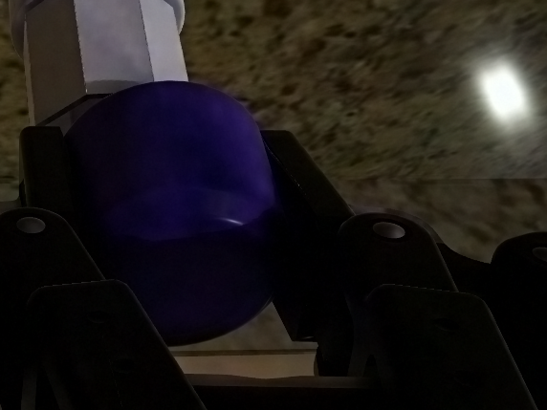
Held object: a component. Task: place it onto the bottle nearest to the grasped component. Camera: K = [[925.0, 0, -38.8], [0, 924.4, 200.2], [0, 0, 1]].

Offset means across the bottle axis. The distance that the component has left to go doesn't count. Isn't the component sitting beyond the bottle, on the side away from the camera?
No
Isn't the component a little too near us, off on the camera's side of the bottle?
Yes
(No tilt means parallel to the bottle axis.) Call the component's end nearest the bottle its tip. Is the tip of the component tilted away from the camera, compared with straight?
Yes
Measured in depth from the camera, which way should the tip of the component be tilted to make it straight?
Toward the camera
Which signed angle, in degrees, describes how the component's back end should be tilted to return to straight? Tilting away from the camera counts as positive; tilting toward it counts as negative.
+14°
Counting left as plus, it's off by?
-7 mm
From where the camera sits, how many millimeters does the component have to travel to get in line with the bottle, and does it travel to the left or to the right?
7 mm, to the left
